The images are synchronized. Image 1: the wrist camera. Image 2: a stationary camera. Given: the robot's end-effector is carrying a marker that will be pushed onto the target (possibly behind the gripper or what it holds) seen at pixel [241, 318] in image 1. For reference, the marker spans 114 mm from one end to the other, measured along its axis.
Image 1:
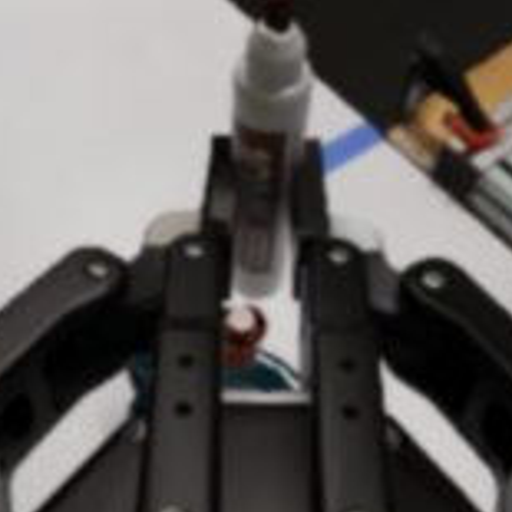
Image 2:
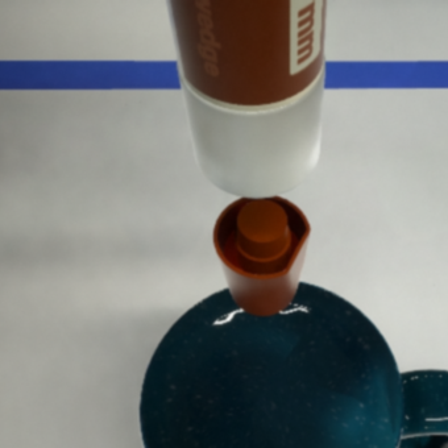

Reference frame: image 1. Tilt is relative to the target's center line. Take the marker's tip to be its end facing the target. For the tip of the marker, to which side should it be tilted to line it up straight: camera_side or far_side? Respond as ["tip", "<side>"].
["tip", "camera_side"]
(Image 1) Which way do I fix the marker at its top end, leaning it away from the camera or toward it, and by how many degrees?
Away from the camera, 3°
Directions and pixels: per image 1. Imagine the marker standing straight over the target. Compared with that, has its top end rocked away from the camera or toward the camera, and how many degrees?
Toward the camera, 3 degrees.
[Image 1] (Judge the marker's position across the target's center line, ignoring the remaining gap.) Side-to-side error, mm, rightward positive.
3 mm
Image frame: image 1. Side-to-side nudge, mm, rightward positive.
-3 mm
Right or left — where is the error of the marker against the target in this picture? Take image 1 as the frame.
Right
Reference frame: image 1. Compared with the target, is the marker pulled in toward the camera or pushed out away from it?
Pushed out
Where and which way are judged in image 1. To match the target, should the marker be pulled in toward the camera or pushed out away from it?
Pulled in
